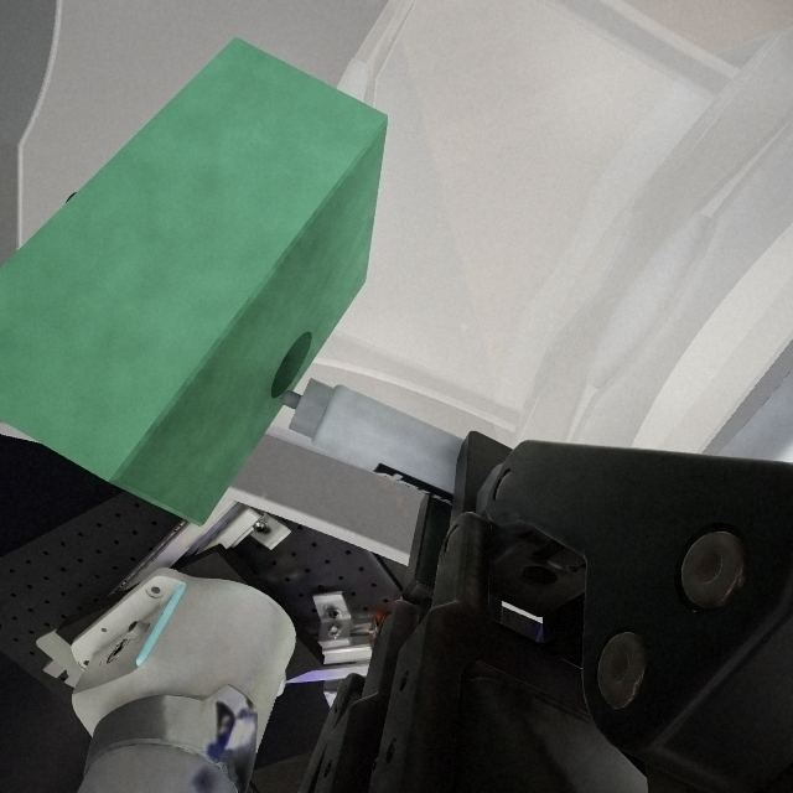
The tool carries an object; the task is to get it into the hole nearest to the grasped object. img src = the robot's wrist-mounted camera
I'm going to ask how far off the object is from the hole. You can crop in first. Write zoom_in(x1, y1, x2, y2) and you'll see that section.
zoom_in(120, 270, 510, 660)
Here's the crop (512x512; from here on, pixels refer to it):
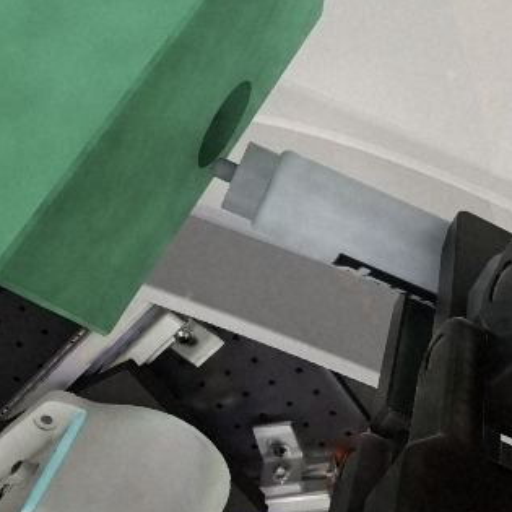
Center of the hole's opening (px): [225, 124]
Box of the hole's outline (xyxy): [197, 80, 251, 167]
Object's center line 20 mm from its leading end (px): [305, 205]
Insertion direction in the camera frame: [-0.88, -0.48, 0.05]
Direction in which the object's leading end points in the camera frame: [-0.90, -0.41, -0.14]
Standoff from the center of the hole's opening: 3.6 mm

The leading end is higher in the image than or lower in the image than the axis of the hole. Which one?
Lower

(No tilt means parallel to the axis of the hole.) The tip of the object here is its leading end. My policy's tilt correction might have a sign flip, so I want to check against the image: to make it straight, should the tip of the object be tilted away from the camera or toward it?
The tip should be tilted away from the camera.

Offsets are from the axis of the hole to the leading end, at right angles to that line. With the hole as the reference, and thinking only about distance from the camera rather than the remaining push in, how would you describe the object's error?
Closer to the camera than the target

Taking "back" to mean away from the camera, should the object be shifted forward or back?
back

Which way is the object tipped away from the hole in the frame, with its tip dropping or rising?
dropping
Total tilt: 12°
